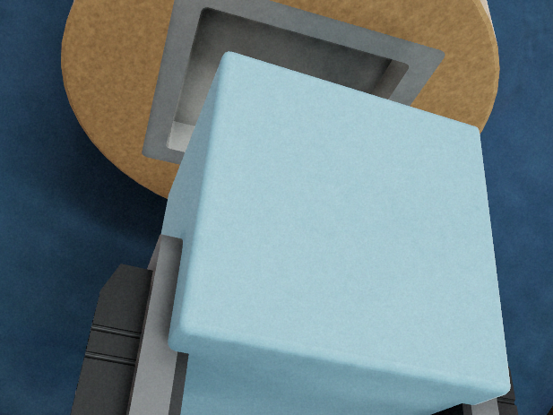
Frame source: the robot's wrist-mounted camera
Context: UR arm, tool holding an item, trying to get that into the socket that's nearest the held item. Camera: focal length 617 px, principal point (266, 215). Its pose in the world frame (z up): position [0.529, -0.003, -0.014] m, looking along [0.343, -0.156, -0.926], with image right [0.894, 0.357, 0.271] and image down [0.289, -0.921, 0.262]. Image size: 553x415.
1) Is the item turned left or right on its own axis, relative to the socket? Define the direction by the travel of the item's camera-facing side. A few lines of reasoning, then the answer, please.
Across its leading end, its midline runs from (191, 131) to (412, 191)
Matched to the socket, that would run from (191, 134) to (414, 189)
So it's rolled about 2° right
Answer: right

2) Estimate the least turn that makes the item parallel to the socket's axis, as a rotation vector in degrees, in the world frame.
[-4, 0, 0]

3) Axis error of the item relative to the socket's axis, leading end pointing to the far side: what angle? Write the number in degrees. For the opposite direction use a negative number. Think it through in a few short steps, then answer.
If it were straight, the item would be seen about 51° from end-on
It's seen about 54° from end-on
Its tail end leans 54 - 51 = 3° to the far side, so its leading end points to the near side
Answer: -3

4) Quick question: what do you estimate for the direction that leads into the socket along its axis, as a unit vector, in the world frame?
[0.00, 0.69, -0.73]

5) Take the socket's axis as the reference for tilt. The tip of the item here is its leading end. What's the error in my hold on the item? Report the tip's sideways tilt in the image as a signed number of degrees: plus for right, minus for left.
2°

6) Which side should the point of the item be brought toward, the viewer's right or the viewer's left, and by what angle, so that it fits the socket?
The viewer's left, 2°

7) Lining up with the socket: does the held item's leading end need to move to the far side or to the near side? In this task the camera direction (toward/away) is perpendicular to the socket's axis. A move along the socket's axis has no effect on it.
far side

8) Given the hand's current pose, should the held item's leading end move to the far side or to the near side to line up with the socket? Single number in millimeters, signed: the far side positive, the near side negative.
16.9

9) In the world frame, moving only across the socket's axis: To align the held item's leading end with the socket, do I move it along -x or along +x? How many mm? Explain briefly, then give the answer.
Move right ≈ -7.5 mm, along [0.89, 0.33, 0.31]
Move to the far side ≈ 16.9 mm, along [0.45, -0.65, -0.61]
x: -7.5 × 0.89 + 16.9 × 0.45 = 0.9 mm
Answer: 0.9 mm +x

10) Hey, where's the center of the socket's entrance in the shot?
(277, 110)

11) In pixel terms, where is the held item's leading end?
(307, 163)

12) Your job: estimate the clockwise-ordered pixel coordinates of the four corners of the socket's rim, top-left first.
(202, 5), (411, 64), (331, 185), (165, 147)

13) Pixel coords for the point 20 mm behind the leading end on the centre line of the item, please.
(302, 246)

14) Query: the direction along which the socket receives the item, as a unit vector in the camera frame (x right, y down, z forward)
[0.05, -0.82, 0.56]

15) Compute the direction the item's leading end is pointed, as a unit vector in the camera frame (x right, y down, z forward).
[0.08, -0.86, 0.51]

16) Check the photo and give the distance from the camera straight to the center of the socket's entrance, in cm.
16.4 cm

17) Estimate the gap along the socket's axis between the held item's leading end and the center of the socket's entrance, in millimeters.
31.4

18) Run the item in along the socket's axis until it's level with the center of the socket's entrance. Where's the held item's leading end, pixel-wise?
(308, 61)

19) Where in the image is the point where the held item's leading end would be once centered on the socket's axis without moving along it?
(271, 207)
